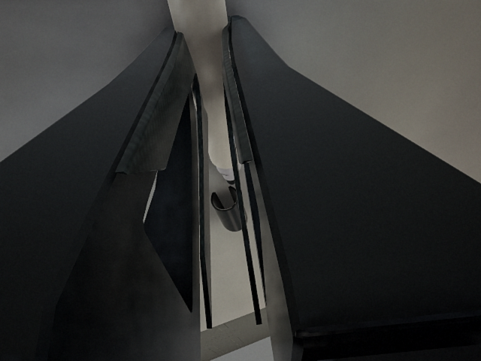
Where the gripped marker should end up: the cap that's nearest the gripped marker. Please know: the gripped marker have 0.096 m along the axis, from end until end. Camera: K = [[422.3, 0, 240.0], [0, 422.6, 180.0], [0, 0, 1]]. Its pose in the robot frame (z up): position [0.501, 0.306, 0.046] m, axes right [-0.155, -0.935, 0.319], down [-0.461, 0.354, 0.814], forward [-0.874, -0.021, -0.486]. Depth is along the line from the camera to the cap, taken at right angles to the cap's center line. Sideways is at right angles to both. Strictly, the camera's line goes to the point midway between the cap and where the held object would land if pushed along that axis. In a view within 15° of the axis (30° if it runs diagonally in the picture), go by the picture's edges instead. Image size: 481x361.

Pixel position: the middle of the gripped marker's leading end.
(232, 183)
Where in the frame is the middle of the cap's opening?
(224, 197)
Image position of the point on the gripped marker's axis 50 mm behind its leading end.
(214, 93)
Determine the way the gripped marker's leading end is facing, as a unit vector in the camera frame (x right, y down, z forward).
[0.07, 0.46, 0.88]
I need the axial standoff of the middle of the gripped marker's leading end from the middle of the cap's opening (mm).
2.9 mm
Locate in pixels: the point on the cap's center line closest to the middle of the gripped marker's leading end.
(222, 194)
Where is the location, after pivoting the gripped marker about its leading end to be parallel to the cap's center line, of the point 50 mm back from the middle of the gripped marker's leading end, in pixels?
(196, 94)
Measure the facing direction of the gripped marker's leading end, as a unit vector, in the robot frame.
[-1.00, 0.08, -0.03]
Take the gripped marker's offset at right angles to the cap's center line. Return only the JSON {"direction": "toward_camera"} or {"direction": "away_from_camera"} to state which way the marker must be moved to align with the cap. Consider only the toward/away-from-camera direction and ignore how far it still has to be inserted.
{"direction": "toward_camera"}
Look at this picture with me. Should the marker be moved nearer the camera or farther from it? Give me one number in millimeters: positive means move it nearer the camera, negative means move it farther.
+2.3 mm
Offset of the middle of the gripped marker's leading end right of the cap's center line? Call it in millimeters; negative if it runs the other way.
4.6
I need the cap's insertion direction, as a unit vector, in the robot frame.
[-1.00, -0.01, 0.00]
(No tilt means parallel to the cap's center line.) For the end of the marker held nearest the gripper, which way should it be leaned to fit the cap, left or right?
left
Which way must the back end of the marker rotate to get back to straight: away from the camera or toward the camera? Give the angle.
Away from the camera, 2°
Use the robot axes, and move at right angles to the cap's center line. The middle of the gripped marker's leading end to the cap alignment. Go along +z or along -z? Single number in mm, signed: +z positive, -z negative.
2.5
